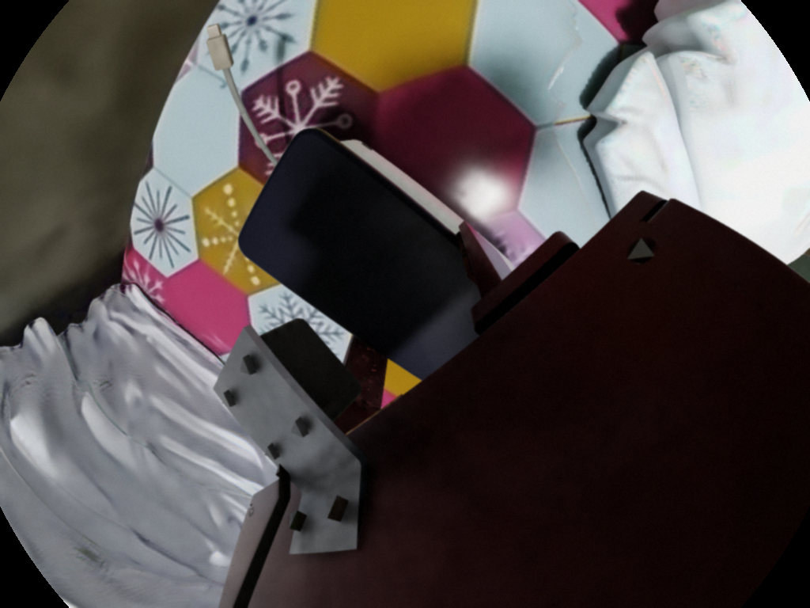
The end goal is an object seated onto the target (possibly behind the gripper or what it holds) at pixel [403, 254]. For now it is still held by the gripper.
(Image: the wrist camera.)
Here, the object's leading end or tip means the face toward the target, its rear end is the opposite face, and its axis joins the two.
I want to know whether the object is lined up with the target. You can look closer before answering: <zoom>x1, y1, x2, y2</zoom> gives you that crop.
<zoom>240, 10, 640, 410</zoom>
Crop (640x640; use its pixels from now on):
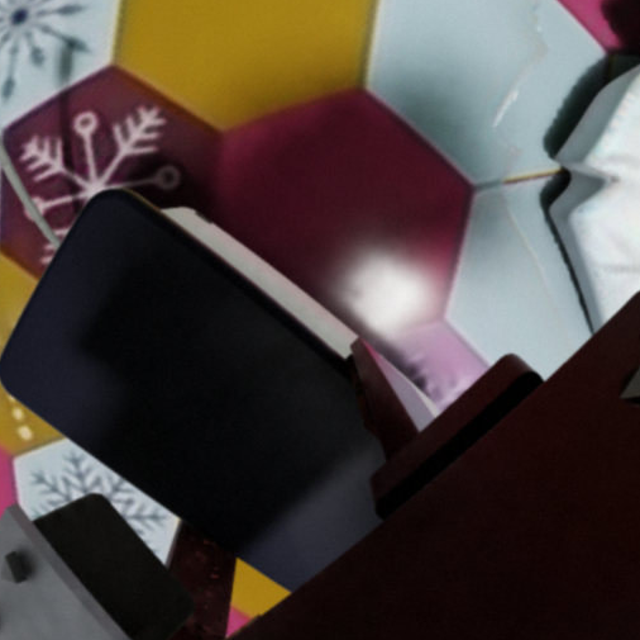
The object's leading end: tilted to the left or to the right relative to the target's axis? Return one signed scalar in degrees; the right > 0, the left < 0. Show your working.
Leading end at [246, 430]
10 mm back along its center line: [242, 446]
If it were straight, that would be at [241, 446]
The difference has a component of 1.0 px to the right
At about 3.58 px/mm, that's 1.0 / 3.58 = 0.3 mm
Its rear end leans asin(0.3 / 10) = 2° that way, so its leading end points to the left
Final answer: -2
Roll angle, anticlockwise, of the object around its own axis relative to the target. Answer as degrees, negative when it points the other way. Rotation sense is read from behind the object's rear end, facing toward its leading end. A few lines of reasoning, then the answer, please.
Across its leading end, its midline runs from [47, 280] to [411, 559]
Matched to the target, that would run from [43, 287] to [417, 554]
So it's rolled about 2° clockwise
Final answer: -2
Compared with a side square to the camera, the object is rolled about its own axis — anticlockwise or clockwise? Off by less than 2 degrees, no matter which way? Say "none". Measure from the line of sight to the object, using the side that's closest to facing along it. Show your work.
Across its leading end, its midline runs from [47, 280] to [411, 559]
Square to the camera, that would run from [20, 378] to [471, 487]
So it's rolled about 26° clockwise
Final answer: Clockwise
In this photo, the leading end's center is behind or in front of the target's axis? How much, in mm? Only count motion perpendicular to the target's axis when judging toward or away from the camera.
3.0 mm in front
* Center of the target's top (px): [262, 390]
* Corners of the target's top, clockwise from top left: [158, 209], [451, 441], [344, 538], [74, 346]
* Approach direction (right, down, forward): [0.11, -0.52, 0.85]
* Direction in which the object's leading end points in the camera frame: [0.08, -0.51, 0.86]
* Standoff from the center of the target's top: 40.0 mm
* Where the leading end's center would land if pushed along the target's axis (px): [261, 382]
